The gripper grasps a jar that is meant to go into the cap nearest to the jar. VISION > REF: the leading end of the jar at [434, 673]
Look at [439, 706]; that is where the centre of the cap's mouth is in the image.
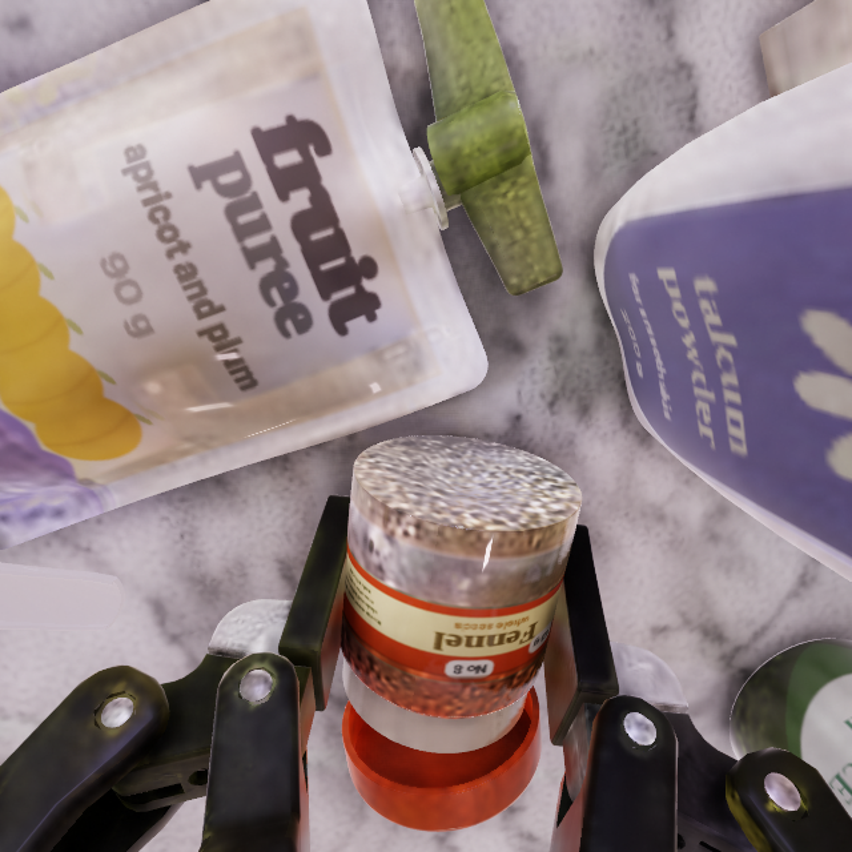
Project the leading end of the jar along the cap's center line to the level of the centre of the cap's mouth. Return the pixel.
[438, 704]
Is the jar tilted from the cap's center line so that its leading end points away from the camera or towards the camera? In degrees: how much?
4° away
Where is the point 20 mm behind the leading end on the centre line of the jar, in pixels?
[446, 596]
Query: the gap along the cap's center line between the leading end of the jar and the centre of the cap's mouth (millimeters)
8.3
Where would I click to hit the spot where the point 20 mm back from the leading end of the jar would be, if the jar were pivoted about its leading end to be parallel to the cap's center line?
[423, 593]
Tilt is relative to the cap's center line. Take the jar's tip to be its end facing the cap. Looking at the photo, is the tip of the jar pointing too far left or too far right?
It's pointing too far left.
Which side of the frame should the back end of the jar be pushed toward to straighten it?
Left
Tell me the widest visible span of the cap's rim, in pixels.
186
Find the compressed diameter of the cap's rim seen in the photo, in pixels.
139
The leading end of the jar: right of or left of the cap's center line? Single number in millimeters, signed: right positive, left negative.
-0.1
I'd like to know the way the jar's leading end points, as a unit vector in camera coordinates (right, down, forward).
[-0.12, 0.94, 0.32]
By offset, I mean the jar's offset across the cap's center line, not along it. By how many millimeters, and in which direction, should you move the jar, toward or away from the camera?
0.7 mm toward the camera
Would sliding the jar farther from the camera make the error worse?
Yes
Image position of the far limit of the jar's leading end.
[427, 614]
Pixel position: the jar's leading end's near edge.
[443, 753]
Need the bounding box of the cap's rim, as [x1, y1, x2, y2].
[348, 646, 532, 787]
